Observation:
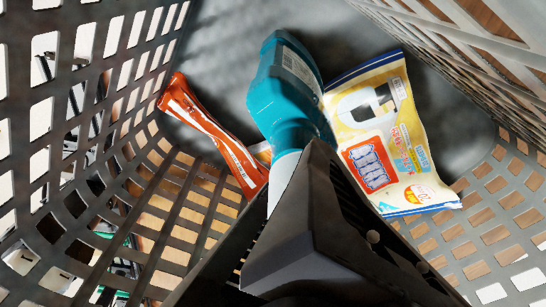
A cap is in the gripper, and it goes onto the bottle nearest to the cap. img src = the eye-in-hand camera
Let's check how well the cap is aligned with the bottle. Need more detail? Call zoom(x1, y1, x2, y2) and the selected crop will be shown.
zoom(250, 120, 350, 220)
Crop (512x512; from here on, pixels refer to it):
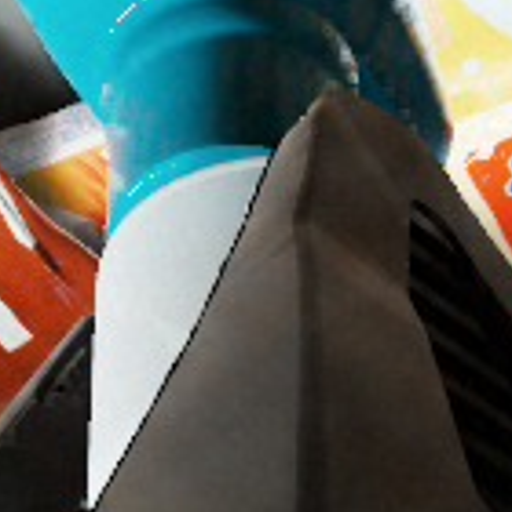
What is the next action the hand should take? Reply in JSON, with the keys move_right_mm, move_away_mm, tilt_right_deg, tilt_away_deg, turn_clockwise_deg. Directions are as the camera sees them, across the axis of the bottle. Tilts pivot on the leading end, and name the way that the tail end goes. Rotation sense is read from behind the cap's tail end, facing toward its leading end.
{"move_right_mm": -3.1, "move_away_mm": -0.4, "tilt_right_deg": -2, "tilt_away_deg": -4, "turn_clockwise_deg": 0}
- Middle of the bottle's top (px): x=233, y=253
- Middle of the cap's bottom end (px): x=266, y=280
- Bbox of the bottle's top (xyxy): [104, 150, 364, 344]
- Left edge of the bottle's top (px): x=104, y=257
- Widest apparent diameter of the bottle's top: 260 px
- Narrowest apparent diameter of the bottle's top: 193 px
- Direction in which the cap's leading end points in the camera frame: [0.01, -0.66, 0.75]
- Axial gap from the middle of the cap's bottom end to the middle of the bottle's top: 3.6 mm
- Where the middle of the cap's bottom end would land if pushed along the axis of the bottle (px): x=265, y=255
